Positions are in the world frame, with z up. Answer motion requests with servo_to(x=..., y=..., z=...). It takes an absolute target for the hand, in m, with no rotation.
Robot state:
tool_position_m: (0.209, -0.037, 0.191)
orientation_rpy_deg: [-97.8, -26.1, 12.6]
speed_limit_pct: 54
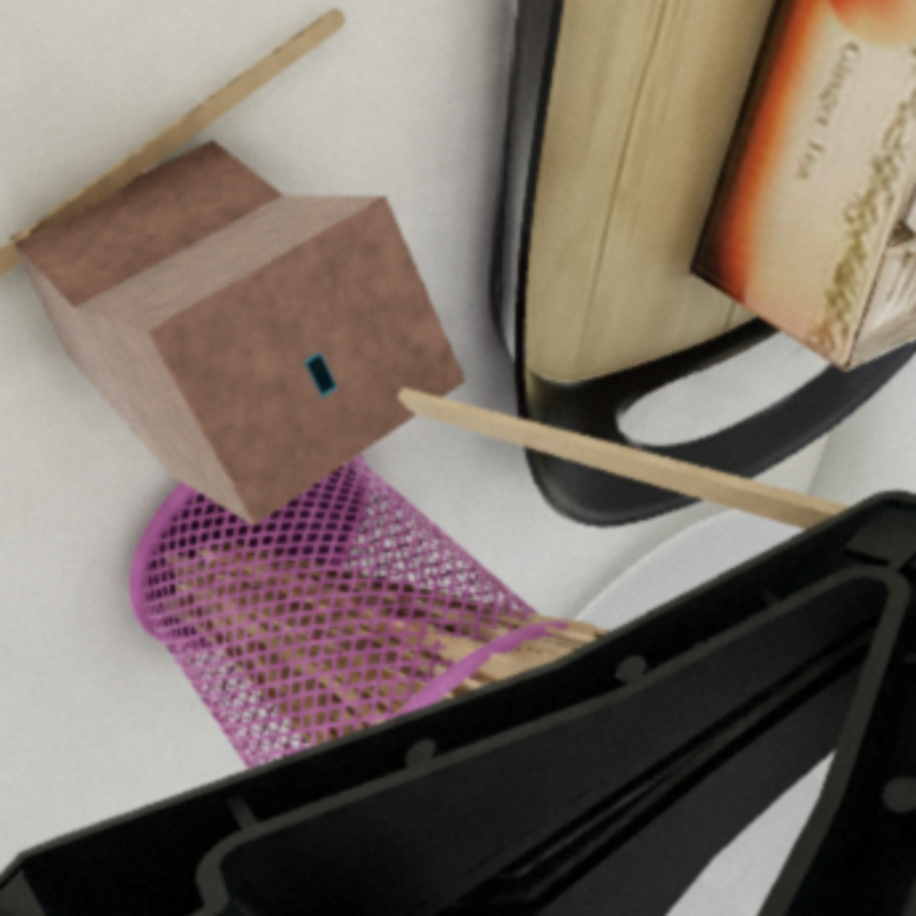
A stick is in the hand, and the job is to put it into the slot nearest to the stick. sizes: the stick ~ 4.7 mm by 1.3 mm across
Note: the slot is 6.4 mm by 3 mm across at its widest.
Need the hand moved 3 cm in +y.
servo_to(x=0.209, y=-0.007, z=0.191)
